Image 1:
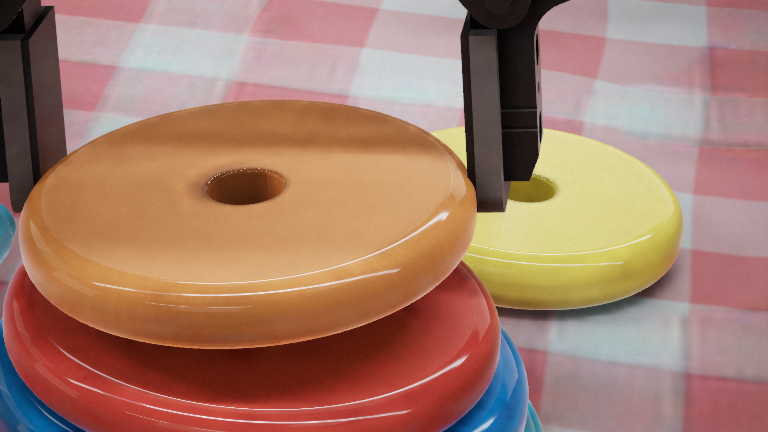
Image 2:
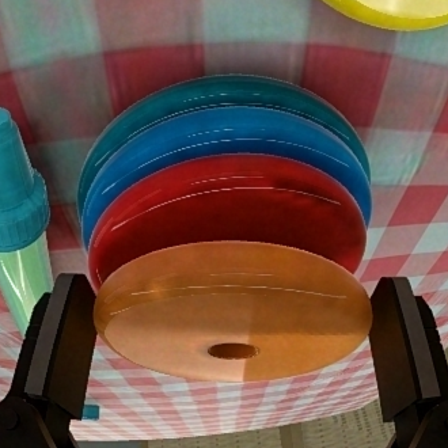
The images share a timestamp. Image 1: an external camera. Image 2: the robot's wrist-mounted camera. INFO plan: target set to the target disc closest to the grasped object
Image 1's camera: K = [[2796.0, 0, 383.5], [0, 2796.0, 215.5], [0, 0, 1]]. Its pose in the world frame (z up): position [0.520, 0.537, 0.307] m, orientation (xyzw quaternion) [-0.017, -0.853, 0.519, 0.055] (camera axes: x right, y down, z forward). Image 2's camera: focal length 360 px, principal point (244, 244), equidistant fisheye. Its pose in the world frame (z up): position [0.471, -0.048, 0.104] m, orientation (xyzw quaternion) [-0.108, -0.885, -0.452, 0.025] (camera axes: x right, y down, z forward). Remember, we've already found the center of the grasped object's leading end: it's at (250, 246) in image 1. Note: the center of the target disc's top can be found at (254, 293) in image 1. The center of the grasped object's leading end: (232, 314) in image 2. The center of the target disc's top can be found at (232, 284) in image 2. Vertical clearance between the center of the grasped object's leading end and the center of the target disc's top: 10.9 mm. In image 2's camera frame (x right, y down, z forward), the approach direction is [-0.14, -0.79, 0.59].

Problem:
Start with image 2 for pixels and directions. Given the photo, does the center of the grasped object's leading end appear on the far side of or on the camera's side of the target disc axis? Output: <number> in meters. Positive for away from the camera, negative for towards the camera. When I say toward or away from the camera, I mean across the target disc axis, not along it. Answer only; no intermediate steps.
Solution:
+0.0011

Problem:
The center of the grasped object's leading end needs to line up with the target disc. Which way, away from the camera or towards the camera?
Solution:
towards

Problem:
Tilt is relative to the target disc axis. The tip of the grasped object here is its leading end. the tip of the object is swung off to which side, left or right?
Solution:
right

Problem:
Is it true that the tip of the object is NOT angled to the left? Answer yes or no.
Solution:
yes

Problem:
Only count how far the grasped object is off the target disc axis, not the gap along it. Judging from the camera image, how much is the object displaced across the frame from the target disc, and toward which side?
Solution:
1.3 mm toward the left

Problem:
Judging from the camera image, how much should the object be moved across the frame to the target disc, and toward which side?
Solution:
1.3 mm toward the right

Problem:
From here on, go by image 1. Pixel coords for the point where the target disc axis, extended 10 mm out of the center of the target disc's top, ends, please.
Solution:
(257, 248)

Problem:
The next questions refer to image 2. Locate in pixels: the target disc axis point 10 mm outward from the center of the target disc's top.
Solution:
(236, 310)

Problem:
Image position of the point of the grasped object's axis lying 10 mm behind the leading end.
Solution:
(232, 343)

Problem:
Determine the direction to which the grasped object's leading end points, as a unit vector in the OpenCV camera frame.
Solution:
[-0.01, -0.81, 0.59]

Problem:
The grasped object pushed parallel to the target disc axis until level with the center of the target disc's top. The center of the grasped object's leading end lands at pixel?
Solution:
(228, 286)

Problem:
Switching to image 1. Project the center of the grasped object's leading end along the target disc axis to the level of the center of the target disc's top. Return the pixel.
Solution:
(247, 295)
